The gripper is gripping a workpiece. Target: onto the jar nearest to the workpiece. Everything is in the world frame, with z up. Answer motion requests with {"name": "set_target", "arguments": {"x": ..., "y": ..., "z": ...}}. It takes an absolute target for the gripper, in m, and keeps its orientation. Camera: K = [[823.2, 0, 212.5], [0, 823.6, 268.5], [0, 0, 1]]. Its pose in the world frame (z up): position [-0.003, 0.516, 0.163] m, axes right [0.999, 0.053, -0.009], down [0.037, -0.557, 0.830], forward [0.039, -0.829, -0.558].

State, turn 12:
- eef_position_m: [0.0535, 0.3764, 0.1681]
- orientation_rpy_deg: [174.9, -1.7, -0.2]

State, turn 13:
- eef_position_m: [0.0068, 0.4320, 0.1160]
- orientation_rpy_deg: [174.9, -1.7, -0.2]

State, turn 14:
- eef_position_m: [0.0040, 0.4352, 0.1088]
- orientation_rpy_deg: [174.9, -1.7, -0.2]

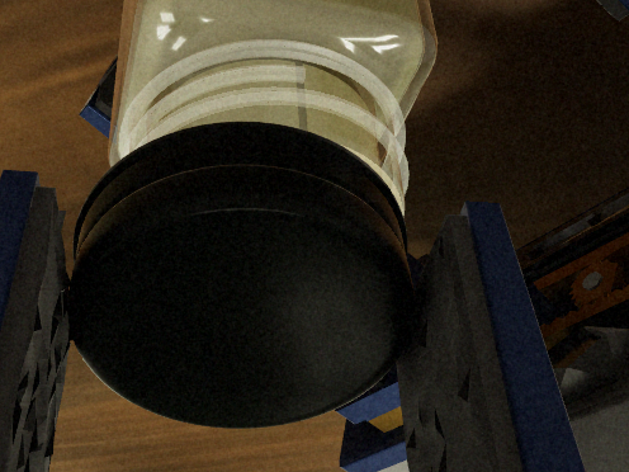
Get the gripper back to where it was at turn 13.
{"name": "set_target", "arguments": {"x": 0.0068, "y": 0.4320, "z": 0.1160}}
